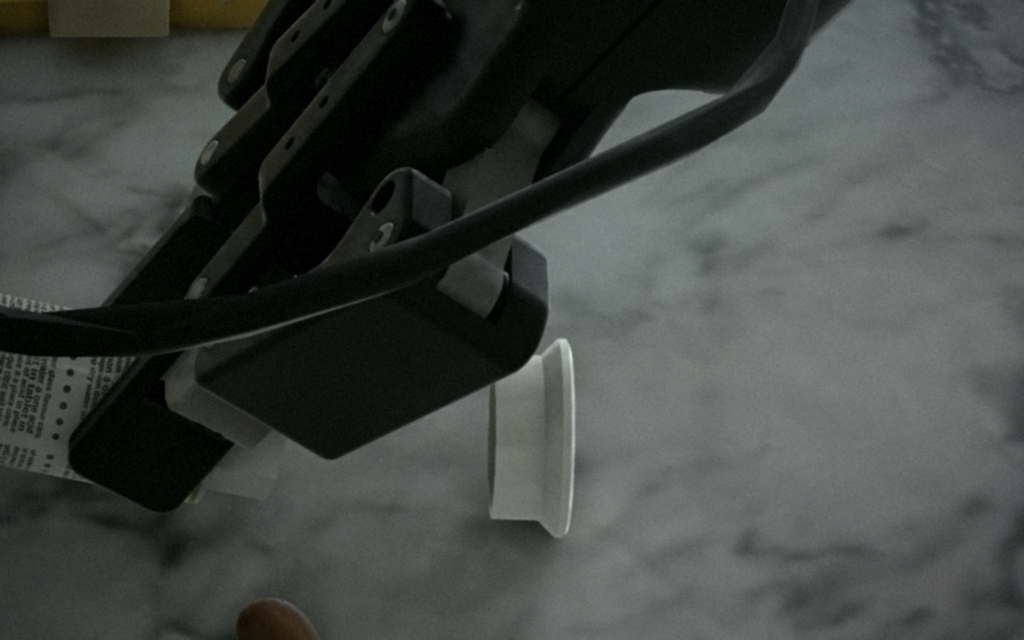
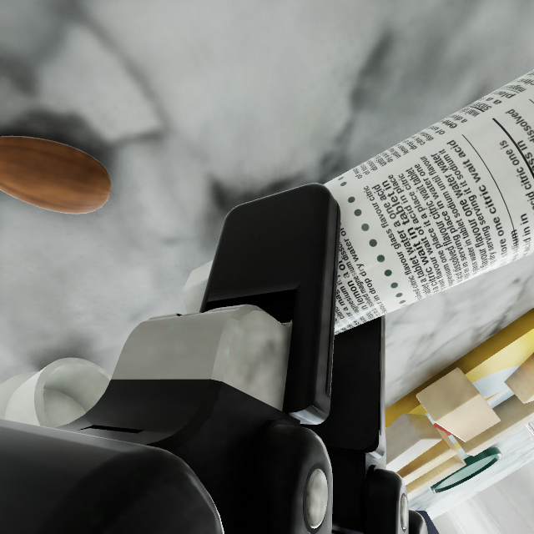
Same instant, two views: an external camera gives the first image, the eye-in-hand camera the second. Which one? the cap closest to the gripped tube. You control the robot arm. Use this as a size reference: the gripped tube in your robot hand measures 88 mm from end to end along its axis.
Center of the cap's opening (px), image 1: (491, 437)
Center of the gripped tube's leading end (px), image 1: (279, 434)
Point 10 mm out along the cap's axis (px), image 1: (435, 436)
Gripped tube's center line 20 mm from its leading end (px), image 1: (167, 411)
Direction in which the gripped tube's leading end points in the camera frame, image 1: [0.96, 0.21, 0.21]
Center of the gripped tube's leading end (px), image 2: (214, 317)
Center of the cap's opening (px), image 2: (90, 409)
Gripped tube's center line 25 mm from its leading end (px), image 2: (311, 271)
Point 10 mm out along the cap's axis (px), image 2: (122, 385)
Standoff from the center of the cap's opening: 3.73 cm
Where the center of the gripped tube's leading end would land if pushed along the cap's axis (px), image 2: (94, 406)
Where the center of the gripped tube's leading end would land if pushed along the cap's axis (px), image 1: (491, 437)

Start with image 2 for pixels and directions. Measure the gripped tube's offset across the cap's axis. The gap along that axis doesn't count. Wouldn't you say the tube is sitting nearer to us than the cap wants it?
No

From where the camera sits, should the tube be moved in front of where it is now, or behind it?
in front

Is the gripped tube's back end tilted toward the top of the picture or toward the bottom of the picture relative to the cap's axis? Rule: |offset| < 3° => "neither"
Down

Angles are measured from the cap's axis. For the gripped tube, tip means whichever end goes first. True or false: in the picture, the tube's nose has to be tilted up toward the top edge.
False

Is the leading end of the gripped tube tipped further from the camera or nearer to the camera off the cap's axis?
Further

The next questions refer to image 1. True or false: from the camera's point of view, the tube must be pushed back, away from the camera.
False

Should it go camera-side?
Yes.
